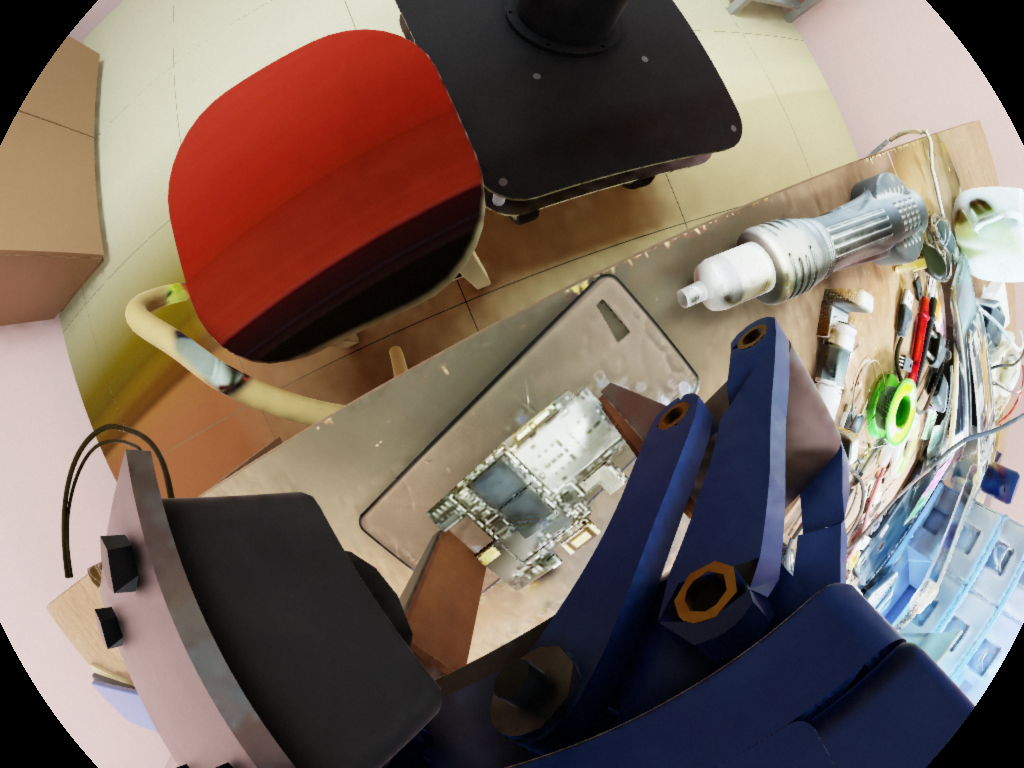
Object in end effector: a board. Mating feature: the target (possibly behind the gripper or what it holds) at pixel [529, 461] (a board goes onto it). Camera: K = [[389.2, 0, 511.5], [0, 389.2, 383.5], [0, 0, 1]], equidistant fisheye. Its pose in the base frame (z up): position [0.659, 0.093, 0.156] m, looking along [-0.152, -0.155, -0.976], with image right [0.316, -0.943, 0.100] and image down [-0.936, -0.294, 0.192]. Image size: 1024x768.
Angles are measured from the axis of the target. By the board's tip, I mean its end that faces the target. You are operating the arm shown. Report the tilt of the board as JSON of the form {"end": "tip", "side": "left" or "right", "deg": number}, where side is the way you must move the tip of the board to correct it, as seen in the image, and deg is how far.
{"end": "tip", "side": "left", "deg": 6}
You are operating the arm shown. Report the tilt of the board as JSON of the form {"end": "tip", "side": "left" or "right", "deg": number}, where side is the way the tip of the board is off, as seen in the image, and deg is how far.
{"end": "tip", "side": "right", "deg": 6}
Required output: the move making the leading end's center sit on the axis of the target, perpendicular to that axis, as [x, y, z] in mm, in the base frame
[-3.0, -2.3, 0.0]
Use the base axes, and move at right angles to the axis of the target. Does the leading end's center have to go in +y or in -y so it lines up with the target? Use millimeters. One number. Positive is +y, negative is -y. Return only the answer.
-2.3
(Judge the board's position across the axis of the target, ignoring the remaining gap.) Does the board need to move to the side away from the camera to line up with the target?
Yes
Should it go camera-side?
No.
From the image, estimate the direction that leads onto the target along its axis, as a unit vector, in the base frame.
[0.00, 0.00, -1.00]
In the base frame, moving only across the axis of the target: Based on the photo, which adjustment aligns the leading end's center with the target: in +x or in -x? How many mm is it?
-x, 3.0 mm
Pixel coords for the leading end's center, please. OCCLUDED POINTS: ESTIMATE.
[544, 499]
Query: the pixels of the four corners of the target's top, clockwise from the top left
[608, 264], [706, 385], [465, 607], [350, 525]
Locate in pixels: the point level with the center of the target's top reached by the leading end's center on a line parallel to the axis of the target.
[527, 454]
